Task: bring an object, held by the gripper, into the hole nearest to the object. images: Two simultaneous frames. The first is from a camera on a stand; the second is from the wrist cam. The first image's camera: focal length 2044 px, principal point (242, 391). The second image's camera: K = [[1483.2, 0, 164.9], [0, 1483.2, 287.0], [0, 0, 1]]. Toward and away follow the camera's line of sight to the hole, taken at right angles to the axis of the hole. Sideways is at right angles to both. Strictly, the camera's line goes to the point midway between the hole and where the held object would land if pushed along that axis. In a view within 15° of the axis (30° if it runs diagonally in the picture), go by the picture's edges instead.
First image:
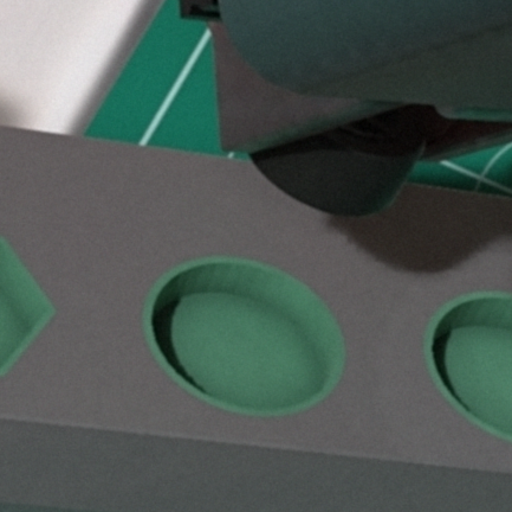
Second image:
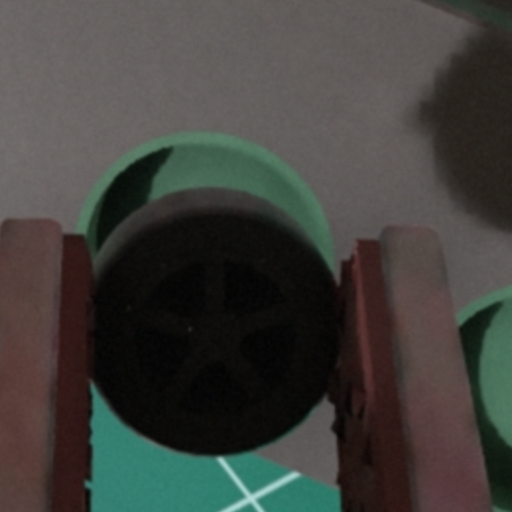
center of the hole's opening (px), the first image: (244, 333)
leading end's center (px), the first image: (317, 162)
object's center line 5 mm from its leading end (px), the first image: (332, 135)
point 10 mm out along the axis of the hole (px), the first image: (262, 289)
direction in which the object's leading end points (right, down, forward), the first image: [-0.40, 0.69, 0.60]
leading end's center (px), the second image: (207, 306)
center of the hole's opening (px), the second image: (202, 261)
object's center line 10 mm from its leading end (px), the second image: (214, 334)
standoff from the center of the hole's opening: 30.8 mm
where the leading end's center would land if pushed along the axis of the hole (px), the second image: (242, 225)
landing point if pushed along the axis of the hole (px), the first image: (259, 306)
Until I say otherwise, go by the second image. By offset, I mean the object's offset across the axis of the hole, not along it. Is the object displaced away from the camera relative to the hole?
No
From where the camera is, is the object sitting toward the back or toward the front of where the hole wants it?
front
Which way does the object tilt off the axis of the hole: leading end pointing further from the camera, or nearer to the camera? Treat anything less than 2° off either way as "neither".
further
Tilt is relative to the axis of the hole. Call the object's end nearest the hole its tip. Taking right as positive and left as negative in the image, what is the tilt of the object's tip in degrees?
-8.9°
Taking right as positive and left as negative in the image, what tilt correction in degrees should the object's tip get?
8.9°
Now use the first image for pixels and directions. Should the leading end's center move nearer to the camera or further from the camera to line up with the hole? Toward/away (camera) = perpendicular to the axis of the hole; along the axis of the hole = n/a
nearer
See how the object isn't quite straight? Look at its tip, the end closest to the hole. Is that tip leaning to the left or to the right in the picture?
Left
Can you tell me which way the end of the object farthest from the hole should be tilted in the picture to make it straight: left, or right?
Left
